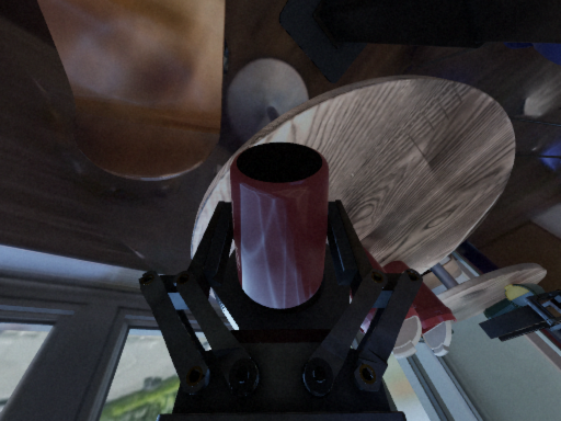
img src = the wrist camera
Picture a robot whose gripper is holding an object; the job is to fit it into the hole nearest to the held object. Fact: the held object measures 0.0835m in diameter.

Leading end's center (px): (280,264)
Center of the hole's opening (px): (286,273)
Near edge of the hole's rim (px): (282,313)
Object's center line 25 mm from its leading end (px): (280,249)
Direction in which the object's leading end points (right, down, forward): [0.01, 0.75, 0.66]
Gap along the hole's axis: 27 mm
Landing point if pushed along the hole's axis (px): (279,279)
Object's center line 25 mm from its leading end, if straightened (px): (281,249)
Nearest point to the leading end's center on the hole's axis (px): (287,258)
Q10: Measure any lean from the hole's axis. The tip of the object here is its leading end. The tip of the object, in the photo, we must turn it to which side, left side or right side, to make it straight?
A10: left
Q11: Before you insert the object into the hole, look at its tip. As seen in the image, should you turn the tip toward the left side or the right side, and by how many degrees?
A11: The left side, 3 degrees
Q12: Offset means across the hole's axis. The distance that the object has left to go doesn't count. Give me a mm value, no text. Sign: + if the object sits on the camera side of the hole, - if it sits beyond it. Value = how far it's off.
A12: 8
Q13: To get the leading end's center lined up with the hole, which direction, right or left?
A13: Right
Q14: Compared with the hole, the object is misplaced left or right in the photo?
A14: Left
